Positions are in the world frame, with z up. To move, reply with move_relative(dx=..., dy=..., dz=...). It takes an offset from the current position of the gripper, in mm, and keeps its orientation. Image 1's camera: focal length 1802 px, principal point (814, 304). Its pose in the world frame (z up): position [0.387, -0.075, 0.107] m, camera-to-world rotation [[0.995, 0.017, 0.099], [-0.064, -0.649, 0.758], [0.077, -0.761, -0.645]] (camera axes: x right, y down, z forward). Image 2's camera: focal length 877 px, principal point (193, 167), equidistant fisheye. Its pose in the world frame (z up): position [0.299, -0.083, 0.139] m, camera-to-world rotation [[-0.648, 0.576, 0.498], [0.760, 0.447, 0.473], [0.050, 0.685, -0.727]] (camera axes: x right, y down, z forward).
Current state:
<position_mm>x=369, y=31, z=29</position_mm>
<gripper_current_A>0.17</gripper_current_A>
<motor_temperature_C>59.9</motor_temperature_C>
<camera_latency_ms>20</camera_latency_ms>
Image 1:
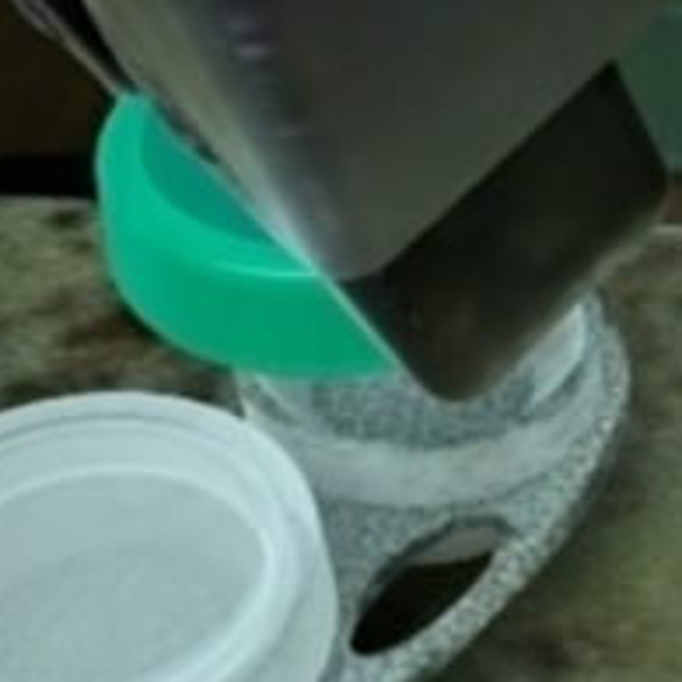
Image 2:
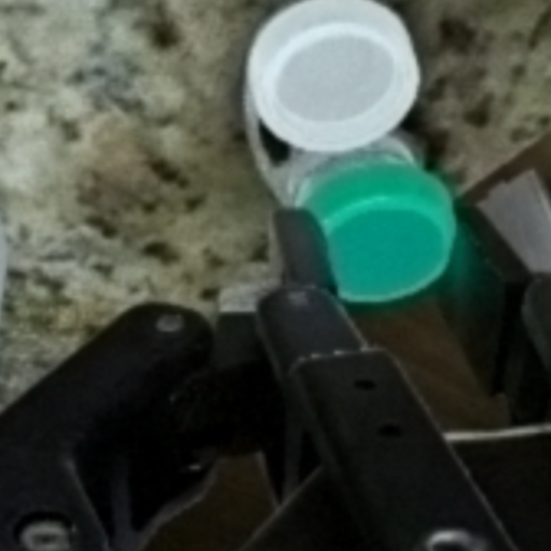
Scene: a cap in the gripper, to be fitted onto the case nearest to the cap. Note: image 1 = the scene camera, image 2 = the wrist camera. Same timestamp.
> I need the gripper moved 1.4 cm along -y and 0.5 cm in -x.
move_relative(dx=-5, dy=-14, dz=0)
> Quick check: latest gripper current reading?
0.17 A
